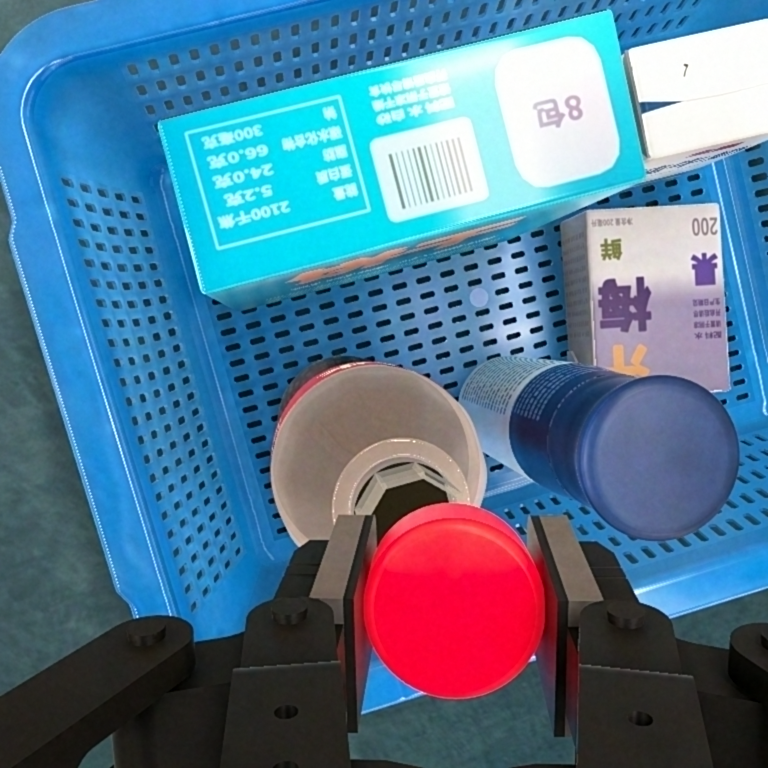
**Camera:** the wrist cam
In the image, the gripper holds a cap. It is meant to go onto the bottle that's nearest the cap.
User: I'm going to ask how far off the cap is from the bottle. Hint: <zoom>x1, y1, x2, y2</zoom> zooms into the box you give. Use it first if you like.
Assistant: <zoom>340, 420, 620, 700</zoom>
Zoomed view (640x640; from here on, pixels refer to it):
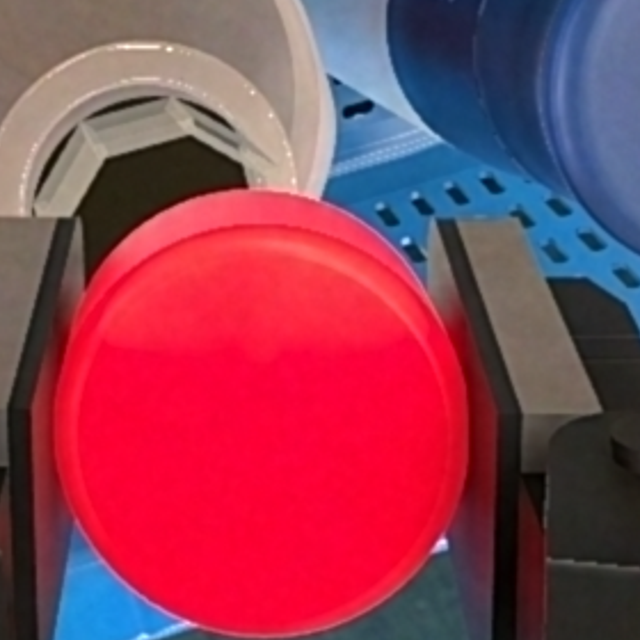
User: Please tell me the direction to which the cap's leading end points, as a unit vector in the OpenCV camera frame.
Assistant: [0.04, -0.04, 1.00]
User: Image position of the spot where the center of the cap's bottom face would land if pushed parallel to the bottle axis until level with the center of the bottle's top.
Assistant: (196, 285)
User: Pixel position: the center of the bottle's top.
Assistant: (174, 247)
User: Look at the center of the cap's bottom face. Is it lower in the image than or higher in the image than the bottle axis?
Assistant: lower
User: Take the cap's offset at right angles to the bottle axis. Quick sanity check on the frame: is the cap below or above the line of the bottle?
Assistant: Below
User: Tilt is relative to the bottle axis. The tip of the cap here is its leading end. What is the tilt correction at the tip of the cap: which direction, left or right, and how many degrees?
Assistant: Left, 9°
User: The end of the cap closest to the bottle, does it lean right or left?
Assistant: It leans right.
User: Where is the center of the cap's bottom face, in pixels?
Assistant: (254, 372)
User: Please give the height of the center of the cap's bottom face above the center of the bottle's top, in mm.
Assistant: 27.2
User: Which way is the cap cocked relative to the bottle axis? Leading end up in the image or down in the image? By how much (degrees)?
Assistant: 1° down
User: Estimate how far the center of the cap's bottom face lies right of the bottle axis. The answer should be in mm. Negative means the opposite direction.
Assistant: 2.0
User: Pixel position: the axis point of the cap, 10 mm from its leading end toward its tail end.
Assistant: (258, 409)
